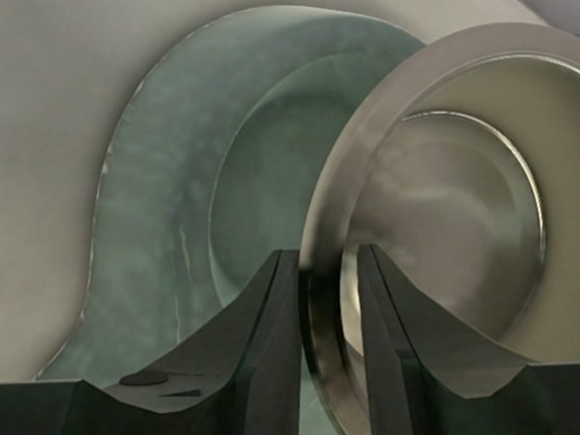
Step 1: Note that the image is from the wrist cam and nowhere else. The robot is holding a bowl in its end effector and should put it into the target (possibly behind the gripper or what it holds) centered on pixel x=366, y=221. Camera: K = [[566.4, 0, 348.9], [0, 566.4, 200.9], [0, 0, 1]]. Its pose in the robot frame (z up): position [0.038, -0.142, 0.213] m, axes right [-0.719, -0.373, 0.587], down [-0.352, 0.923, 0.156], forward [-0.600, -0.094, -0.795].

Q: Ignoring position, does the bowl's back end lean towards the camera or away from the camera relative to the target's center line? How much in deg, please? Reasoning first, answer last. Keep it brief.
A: If it were straight, the bowl would be seen about 47° from end-on
It's seen about 35° from end-on
Its back end leans 47 - 35 = 12° towards the camera, so its leading end points away from the camera
=> towards, 12°

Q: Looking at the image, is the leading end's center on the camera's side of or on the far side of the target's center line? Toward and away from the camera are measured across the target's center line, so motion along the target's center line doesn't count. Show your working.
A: Leading end at (439,247), target at (366,221)
Gap along the axis ≈ 29.9 mm
Pushed straight in, it lands at (383,230)
Its miss has a component of 19.2 px away from the camera
Scale that way ≈ 2.0 px/mm
Offset = 19.2 / 2.0 = 9.6 mm
=> far side

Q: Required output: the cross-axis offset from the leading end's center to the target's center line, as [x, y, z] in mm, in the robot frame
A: [9.7, -0.4, 0.0]

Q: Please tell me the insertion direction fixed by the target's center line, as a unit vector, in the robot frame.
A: [0.00, 0.00, -1.00]

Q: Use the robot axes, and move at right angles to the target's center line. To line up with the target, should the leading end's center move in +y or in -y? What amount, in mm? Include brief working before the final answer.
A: Move down in the image ≈ -1.5 mm, along [-0.11, 0.99, 0.00]
Move away from the camera ≈ -9.6 mm, along [-0.99, -0.11, 0.00]
y: -1.5 × 0.99 + -9.6 × -0.11 = -0.4 mm
=> -y, 0.4 mm

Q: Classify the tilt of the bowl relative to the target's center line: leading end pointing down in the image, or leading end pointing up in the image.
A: down

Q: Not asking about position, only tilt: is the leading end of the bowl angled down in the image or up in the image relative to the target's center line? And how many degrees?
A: down, 2°

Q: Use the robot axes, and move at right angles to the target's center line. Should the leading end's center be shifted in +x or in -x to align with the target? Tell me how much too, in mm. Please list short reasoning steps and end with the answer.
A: Move down in the image ≈ -1.5 mm, along [-0.11, 0.99, 0.00]
Move away from the camera ≈ -9.6 mm, along [-0.99, -0.11, 0.00]
x: -1.5 × -0.11 + -9.6 × -0.99 = 9.7 mm
=> +x, 9.7 mm

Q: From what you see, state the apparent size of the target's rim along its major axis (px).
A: 339 px

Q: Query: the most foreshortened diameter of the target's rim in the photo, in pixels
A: 262 px

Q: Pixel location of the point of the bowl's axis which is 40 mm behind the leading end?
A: (520,268)

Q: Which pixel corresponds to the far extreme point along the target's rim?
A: (471,253)

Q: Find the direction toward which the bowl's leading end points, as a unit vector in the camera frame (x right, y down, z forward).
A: [-0.43, -0.07, 0.90]
